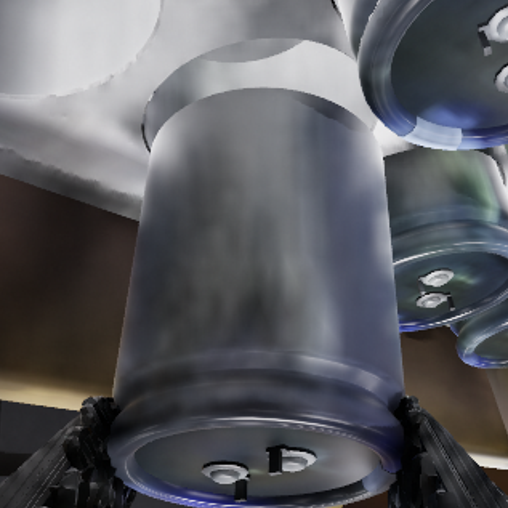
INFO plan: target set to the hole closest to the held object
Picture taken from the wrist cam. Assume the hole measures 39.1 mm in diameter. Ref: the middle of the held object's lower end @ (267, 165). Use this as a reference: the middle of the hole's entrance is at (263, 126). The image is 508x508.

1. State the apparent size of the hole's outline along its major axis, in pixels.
234 px
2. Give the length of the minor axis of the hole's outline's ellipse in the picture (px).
149 px
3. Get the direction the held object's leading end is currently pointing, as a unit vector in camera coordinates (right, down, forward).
[0.00, -0.80, 0.60]
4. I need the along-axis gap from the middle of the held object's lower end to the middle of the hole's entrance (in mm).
7.0 mm
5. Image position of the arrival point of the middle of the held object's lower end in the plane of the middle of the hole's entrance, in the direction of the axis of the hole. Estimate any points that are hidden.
(262, 133)
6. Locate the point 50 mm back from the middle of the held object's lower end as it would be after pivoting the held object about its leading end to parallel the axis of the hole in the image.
(317, 476)
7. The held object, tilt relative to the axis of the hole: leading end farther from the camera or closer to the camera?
Farther
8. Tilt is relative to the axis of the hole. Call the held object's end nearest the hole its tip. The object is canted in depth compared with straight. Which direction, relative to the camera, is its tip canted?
Away from the camera
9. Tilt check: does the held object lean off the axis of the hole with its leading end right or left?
Right
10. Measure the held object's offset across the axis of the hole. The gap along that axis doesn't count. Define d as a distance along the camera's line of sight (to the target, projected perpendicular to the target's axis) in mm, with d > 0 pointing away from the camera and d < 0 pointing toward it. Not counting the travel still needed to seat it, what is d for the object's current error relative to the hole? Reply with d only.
1.9
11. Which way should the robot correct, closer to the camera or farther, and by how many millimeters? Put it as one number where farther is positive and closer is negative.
-1.9 mm
